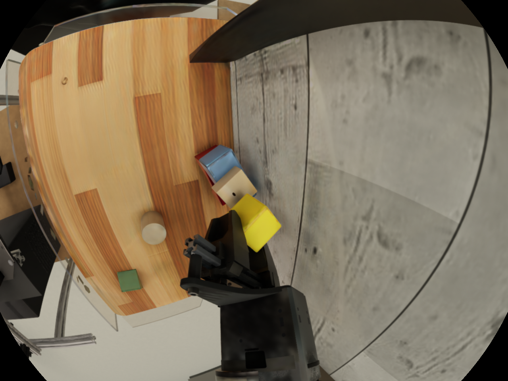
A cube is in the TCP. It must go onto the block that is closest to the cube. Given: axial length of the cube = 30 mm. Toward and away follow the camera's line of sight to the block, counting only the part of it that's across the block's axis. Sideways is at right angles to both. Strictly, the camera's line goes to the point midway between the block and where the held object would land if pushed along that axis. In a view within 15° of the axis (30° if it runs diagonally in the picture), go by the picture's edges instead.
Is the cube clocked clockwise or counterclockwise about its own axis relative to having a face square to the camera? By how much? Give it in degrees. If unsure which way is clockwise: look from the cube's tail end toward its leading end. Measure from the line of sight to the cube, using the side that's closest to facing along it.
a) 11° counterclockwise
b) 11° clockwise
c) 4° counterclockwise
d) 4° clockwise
d

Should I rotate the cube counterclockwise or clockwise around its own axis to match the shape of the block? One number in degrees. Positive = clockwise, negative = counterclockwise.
1

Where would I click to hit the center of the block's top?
(238, 192)

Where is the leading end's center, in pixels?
(242, 214)

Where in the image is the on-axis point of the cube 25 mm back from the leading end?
(258, 228)

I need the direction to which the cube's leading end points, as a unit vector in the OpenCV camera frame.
[-0.53, -0.33, 0.78]

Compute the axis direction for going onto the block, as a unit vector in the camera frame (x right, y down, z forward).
[-0.52, -0.36, 0.78]

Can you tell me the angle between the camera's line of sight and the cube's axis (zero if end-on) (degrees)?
40°

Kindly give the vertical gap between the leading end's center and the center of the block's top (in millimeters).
14.4 mm

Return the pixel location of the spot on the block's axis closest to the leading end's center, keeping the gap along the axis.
(246, 198)

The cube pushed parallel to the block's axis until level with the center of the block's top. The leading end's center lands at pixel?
(235, 207)

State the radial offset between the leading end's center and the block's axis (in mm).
14.9 mm
